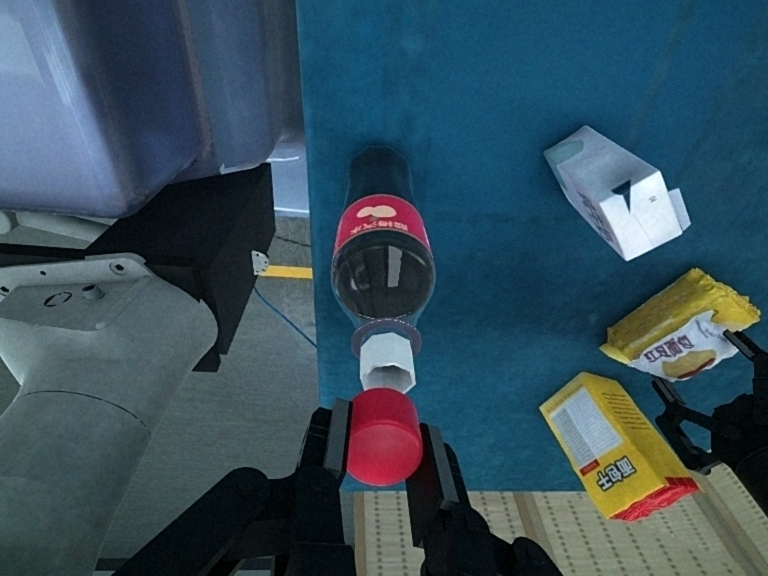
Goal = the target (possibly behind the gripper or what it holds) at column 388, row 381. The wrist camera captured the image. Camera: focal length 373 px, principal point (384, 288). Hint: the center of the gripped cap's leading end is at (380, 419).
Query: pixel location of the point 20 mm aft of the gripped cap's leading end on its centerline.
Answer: (382, 454)
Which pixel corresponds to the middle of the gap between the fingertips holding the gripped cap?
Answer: (379, 440)
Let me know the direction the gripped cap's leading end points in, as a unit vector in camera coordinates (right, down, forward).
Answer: [-0.03, -0.31, 0.95]
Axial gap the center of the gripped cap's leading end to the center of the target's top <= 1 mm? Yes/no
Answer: No
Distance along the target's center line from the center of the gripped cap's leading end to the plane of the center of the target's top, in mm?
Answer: 15.7 mm
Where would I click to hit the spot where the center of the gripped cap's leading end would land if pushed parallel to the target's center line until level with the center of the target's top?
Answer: (379, 387)
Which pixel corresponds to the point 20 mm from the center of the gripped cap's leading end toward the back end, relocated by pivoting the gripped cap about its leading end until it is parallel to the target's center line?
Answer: (381, 467)
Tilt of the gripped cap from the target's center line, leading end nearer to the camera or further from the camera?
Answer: Further
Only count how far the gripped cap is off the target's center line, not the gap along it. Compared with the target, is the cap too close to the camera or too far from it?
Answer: Too far
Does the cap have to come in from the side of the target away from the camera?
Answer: Yes
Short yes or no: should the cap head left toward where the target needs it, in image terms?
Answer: No
